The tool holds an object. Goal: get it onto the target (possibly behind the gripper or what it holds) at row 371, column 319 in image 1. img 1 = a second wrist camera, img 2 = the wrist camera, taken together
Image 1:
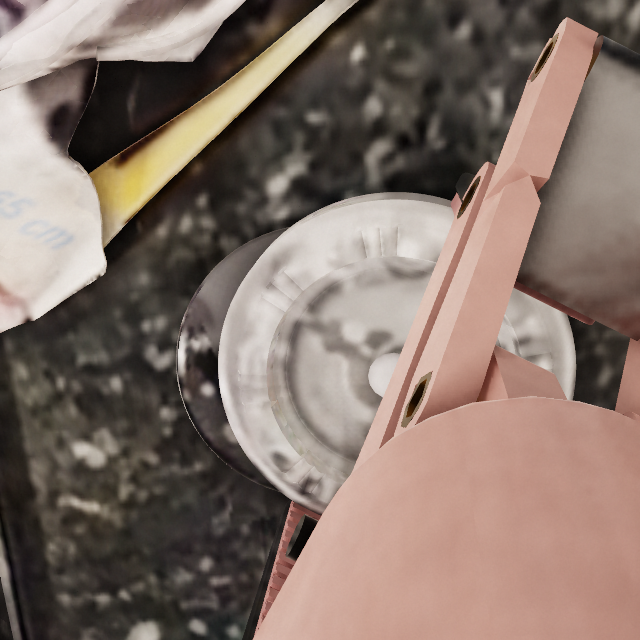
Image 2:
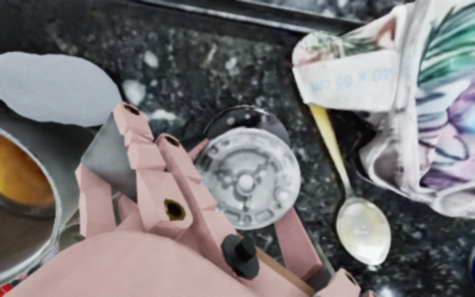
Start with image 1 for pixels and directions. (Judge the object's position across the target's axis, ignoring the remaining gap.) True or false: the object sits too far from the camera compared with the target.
False

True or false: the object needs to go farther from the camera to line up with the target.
True

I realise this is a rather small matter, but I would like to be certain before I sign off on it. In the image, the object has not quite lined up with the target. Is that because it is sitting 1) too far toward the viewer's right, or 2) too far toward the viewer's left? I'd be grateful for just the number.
1

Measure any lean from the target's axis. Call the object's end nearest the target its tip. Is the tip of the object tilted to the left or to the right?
The tip is tilted to the right.

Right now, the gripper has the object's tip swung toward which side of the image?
Right
